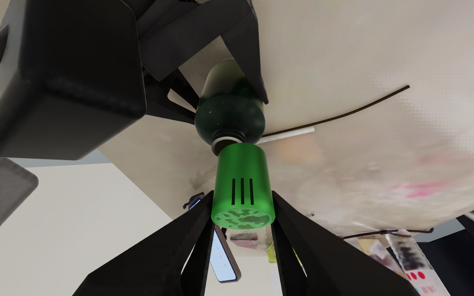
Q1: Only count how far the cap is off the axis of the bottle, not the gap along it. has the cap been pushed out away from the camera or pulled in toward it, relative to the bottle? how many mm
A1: pushed out away from the camera, 6 mm

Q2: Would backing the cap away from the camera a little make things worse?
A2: Yes

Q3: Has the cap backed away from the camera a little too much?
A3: Yes

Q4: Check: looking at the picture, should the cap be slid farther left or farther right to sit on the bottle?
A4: Farther left
